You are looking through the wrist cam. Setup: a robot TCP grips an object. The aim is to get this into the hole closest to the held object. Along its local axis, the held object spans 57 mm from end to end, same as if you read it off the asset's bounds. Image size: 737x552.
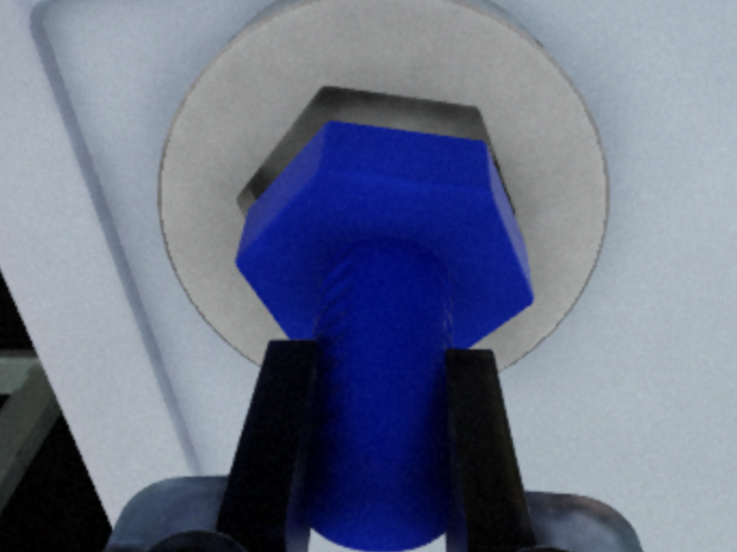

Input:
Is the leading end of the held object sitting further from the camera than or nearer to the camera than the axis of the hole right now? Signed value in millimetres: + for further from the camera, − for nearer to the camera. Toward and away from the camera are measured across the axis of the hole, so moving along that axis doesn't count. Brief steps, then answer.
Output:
Leading end at [387, 228], hole at [380, 219]
Gap along the axis ≈ 9.5 mm
Pushed straight in, it lands at [387, 207]
Its miss has a component of 12.4 px nearer to the camera
Scale that way ≈ 4.61 px/mm
Offset = 12.4 / 4.61 = 2.7 mm
Answer: -2.7
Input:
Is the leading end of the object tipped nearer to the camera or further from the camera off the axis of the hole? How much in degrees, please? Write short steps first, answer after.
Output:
If it were straight, the object would be seen about 25° from end-on
It's seen about 43° from end-on
Its back end leans 43 - 25 = 18° further from the camera, so its leading end points nearer to the camera
Answer: Nearer, 18 deg
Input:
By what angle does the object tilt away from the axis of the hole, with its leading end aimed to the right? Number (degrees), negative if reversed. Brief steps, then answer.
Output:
Leading end at [387, 228]
50 mm back along its center line: [376, 477]
If it were straight, that would be at [387, 399]
The difference has a component of 9.9 px to the left
At about 7.67 px/mm, that's 9.9 / 7.67 = 1.3 mm
Its back end leans asin(1.3 / 50) = 1° that way, so its leading end points to the right
Answer: 1
